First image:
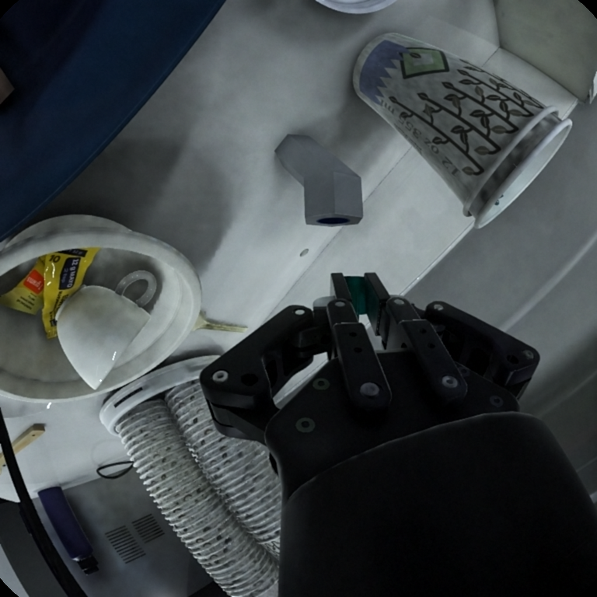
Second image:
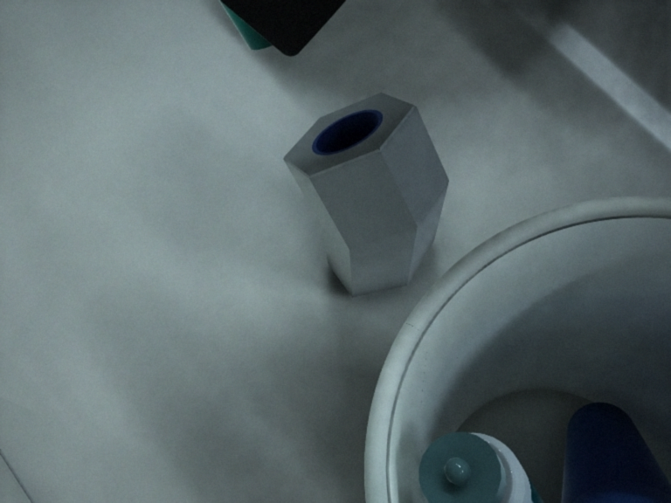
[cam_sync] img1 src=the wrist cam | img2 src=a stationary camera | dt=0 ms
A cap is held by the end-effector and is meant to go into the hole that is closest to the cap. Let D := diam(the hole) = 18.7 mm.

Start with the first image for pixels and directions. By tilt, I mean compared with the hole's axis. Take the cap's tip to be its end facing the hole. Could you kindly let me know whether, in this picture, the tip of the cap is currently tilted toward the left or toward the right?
The tip is tilted toward the right.
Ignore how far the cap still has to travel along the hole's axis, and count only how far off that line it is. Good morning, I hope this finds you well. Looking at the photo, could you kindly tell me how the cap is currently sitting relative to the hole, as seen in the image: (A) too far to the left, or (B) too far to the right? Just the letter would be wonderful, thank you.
B
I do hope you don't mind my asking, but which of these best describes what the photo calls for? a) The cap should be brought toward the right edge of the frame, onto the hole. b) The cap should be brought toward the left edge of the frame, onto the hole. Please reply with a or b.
b
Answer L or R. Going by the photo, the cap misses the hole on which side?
R
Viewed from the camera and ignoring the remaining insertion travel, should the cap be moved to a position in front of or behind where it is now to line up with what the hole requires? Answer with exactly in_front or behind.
in_front
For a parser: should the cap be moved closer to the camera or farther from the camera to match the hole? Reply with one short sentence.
It should be moved closer to the camera.
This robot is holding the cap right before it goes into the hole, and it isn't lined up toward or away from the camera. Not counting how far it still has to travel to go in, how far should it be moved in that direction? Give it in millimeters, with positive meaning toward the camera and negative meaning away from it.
+2 mm
